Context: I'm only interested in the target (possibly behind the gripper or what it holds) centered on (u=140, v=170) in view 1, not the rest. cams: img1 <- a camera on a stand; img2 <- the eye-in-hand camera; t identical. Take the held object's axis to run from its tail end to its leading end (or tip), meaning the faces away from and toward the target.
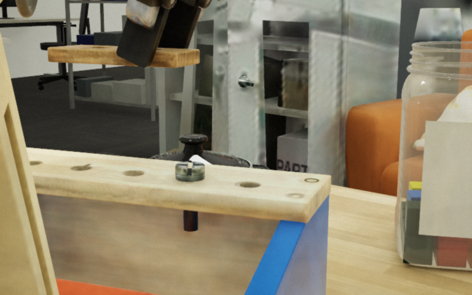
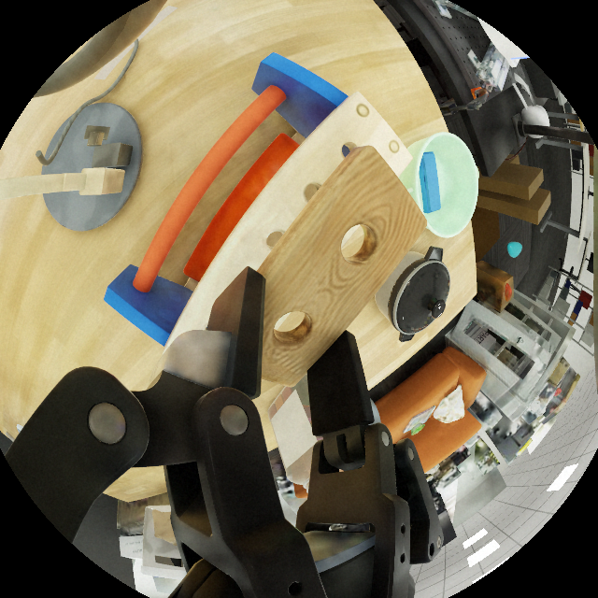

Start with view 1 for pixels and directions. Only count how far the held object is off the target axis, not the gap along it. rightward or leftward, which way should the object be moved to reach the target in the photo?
rightward
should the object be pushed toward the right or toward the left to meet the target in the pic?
toward the right
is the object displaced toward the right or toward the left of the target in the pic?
toward the left
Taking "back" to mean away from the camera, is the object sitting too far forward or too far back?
too far forward
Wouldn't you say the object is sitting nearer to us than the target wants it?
Yes
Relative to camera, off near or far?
Near
